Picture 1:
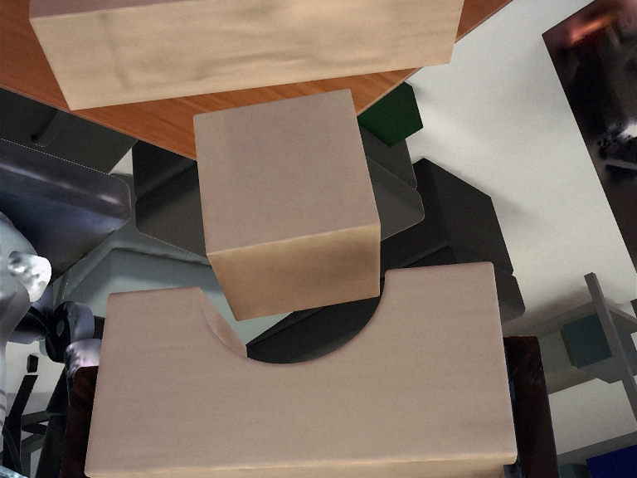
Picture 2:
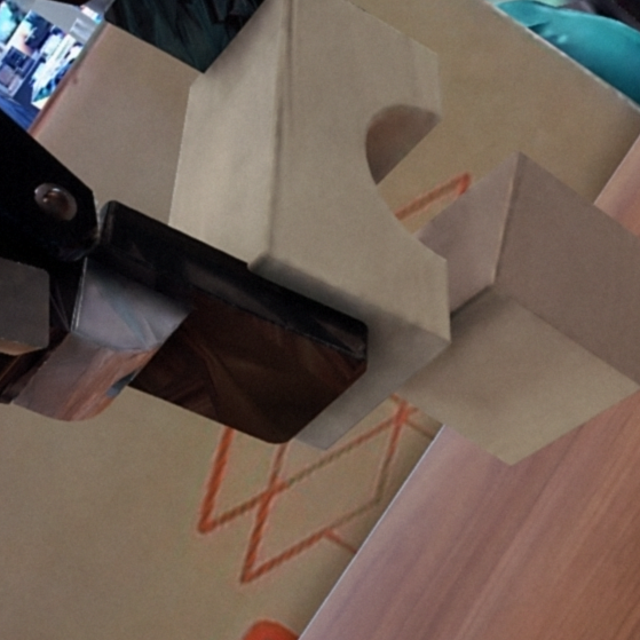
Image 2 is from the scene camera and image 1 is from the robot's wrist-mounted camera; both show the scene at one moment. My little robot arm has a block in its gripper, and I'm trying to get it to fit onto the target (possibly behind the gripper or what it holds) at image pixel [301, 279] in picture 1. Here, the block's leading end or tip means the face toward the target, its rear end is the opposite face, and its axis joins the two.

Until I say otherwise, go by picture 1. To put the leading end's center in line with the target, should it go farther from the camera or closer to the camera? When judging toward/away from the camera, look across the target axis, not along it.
Farther

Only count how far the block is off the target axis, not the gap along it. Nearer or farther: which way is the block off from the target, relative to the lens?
Nearer

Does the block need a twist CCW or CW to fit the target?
It needs a 7° twist CW.

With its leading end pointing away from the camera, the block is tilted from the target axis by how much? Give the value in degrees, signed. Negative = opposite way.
-1

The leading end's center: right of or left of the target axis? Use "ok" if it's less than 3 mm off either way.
ok

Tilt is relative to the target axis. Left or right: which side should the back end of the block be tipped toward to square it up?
Right

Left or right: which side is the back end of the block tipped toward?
Left

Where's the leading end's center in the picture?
(309, 311)

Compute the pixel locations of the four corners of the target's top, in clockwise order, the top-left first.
(203, 255), (382, 224), (382, 298), (235, 324)

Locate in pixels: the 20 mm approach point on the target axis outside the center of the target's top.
(319, 385)

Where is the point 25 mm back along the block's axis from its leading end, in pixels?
(310, 460)

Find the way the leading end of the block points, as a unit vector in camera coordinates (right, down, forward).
[-0.01, -0.89, 0.46]

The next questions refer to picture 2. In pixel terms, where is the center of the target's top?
(440, 261)

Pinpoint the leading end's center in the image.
(386, 242)

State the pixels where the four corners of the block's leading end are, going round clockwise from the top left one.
(441, 54), (453, 345), (325, 455), (336, 164)

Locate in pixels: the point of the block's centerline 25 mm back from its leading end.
(244, 168)

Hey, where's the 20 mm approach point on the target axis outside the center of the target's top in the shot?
(333, 189)

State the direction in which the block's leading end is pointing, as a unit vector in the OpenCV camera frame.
[0.78, 0.41, 0.47]

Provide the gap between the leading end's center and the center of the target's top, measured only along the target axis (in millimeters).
7.9 mm

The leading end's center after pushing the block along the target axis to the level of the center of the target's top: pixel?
(428, 269)

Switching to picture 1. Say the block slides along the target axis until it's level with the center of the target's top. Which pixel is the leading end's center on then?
(303, 270)

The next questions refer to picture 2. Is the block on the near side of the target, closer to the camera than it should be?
No

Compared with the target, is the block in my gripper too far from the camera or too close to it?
It's too far from the camera.
